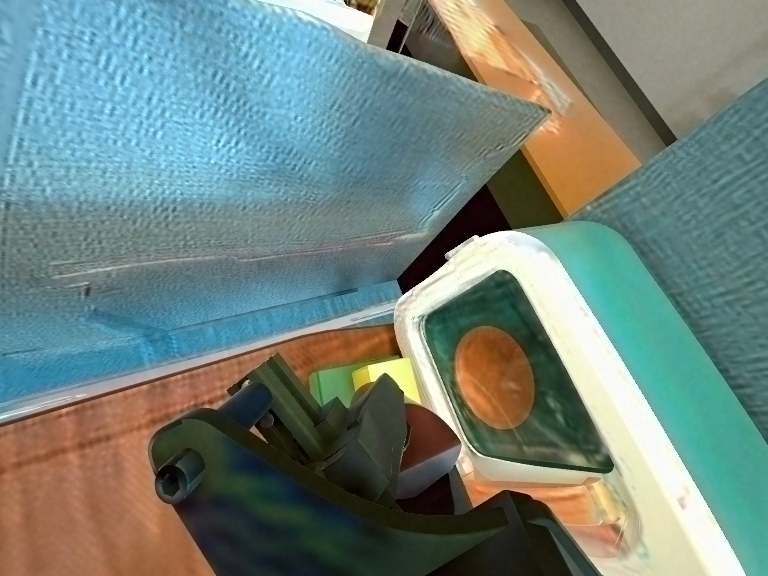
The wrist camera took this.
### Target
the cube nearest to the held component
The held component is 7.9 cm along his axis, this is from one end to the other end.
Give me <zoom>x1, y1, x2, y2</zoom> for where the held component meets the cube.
<zoom>270, 270, 530, 530</zoom>
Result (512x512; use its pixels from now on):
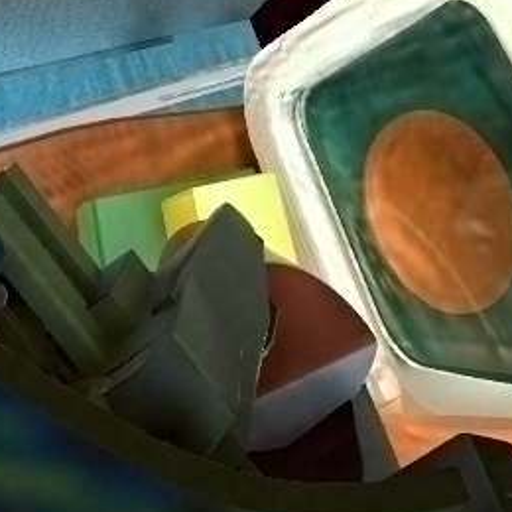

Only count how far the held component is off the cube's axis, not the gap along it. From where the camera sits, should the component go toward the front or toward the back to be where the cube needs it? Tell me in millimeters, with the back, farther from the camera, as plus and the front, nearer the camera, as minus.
+16 mm

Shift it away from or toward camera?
Away

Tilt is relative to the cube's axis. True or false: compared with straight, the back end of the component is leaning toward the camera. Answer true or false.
true

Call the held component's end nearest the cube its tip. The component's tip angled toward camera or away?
away

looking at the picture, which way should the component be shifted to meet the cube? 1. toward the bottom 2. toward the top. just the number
2

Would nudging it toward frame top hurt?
No

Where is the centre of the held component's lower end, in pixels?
(206, 270)

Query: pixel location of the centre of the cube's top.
(246, 228)

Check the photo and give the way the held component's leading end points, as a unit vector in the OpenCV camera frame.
[-0.20, 0.19, 0.96]

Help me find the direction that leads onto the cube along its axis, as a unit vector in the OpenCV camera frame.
[-0.40, 0.37, 0.84]

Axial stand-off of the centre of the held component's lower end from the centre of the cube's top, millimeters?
5 mm

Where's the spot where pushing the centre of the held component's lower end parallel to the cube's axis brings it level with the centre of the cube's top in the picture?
(200, 271)

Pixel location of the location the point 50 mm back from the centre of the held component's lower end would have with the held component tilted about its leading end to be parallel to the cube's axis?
(299, 263)
